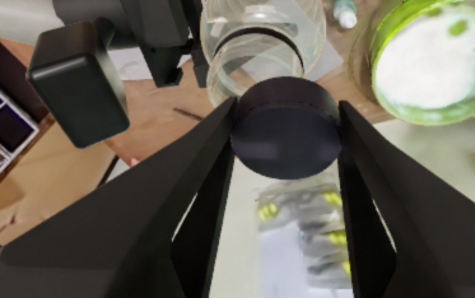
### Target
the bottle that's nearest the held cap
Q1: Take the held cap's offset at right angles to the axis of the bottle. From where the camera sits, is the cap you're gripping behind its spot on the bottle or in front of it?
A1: Behind
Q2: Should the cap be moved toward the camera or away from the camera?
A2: toward the camera
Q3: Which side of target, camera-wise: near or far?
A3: Far.
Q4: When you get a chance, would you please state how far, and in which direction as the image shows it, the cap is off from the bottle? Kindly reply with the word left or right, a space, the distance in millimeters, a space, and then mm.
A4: right 13 mm
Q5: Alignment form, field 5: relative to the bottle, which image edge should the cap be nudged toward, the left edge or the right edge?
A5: Left edge
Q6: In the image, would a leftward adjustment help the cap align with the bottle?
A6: Yes
